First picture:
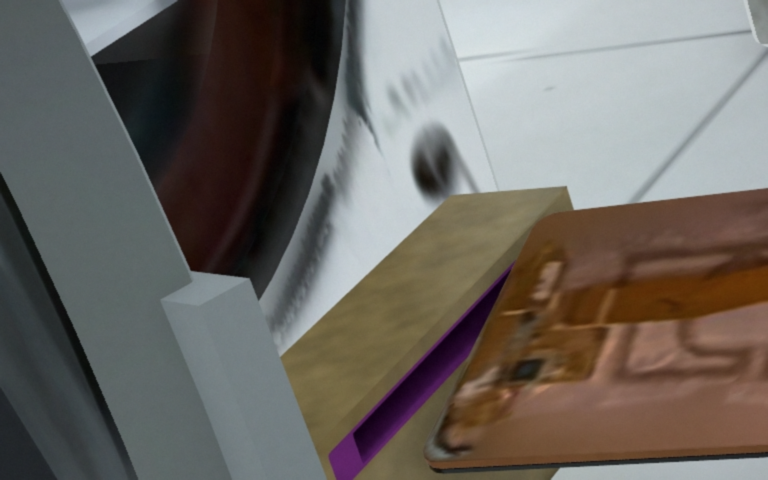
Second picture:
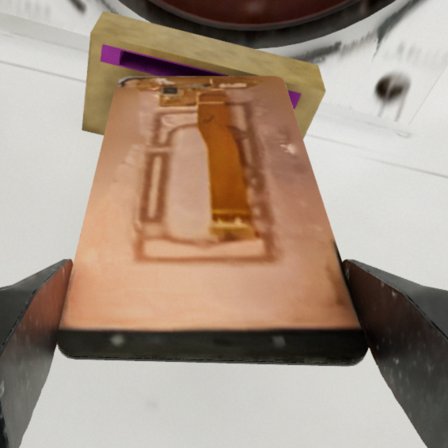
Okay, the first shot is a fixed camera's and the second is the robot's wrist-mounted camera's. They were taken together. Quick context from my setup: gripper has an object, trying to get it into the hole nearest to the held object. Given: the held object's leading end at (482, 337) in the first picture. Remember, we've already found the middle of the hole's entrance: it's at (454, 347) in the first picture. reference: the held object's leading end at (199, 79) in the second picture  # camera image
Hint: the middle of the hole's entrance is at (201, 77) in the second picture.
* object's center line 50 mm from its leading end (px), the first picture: (720, 317)
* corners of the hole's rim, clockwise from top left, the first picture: (535, 243), (544, 270), (363, 464), (352, 434)
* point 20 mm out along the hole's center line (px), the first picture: (541, 344)
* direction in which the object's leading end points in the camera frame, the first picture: [-0.85, 0.09, 0.52]
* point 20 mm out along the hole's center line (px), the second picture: (198, 97)
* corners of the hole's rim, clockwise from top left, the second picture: (120, 50), (283, 90), (277, 103), (118, 64)
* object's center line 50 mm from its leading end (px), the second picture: (201, 136)
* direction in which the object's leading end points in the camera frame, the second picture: [0.05, -0.72, 0.69]
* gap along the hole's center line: 8 mm
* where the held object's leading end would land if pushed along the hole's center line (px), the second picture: (200, 71)
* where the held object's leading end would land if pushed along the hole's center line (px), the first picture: (448, 338)

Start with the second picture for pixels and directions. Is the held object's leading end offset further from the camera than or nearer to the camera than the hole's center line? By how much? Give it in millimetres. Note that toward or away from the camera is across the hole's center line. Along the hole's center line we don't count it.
nearer, 3 mm

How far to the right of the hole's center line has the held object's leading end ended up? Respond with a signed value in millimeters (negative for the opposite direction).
-1

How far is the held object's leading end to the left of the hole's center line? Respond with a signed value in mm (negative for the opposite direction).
1

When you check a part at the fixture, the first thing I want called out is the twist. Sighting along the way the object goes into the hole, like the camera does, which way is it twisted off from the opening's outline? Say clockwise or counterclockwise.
counterclockwise

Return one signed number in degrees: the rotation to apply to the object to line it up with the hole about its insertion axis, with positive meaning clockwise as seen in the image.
12

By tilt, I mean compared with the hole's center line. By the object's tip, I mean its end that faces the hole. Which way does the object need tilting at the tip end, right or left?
Right

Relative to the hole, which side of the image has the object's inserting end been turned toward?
Left
